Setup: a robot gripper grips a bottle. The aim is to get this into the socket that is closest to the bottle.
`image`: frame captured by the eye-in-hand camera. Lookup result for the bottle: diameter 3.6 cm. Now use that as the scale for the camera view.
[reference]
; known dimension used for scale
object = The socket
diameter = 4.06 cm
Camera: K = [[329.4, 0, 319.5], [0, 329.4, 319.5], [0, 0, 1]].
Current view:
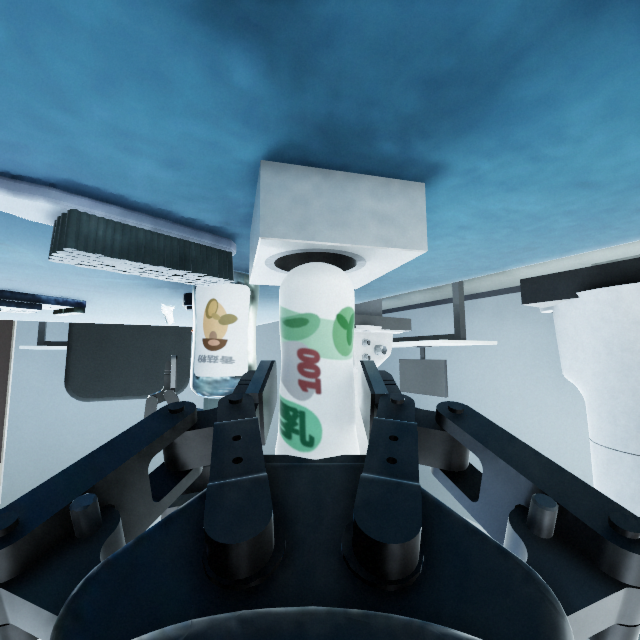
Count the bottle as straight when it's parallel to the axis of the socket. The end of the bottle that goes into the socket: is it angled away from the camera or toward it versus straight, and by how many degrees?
Away from the camera, 8°
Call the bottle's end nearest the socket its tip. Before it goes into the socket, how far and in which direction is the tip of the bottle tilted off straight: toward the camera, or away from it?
8° away from the camera
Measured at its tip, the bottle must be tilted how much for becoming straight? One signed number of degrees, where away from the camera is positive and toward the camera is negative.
-8°
